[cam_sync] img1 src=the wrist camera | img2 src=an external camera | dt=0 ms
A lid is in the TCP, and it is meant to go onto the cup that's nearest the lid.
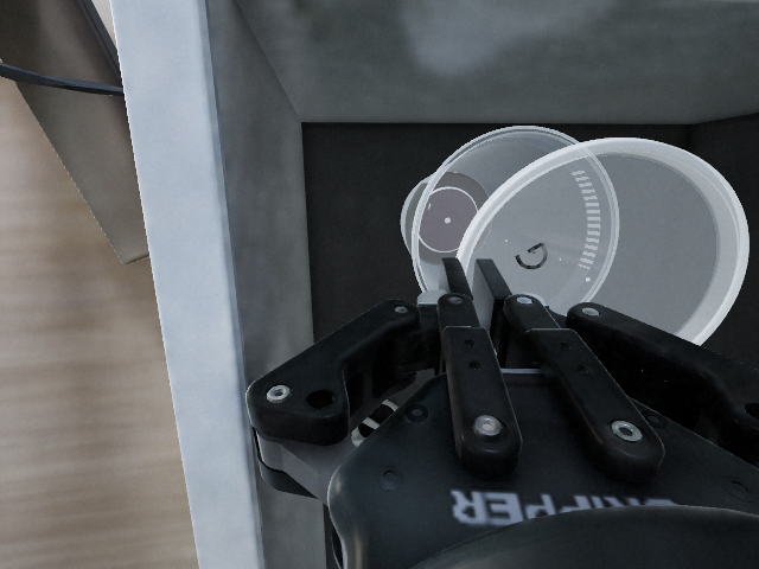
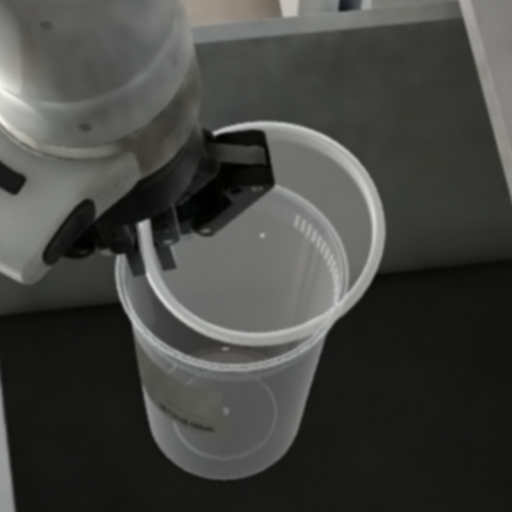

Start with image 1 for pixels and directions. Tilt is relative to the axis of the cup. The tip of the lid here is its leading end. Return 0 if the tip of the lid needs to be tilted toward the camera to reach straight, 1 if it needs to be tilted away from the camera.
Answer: 0

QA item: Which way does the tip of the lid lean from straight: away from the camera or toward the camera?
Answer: The tip leans 5° away from the camera.

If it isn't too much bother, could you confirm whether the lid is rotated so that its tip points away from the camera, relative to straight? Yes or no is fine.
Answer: Yes

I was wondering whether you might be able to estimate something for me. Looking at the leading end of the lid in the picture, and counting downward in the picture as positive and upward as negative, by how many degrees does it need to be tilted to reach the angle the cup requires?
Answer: +12°

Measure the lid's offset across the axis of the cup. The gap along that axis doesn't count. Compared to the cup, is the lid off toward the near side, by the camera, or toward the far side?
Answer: Toward the far side, 14.7 mm.

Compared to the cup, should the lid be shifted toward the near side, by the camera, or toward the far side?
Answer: Toward the near side, 14.7 mm.

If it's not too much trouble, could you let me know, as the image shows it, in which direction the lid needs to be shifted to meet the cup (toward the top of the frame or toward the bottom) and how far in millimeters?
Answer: Toward the top of the frame, 6.6 mm

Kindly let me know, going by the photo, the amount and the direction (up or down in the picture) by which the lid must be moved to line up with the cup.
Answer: Up, 6.6 mm

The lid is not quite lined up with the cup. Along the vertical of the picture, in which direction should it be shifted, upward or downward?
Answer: Upward
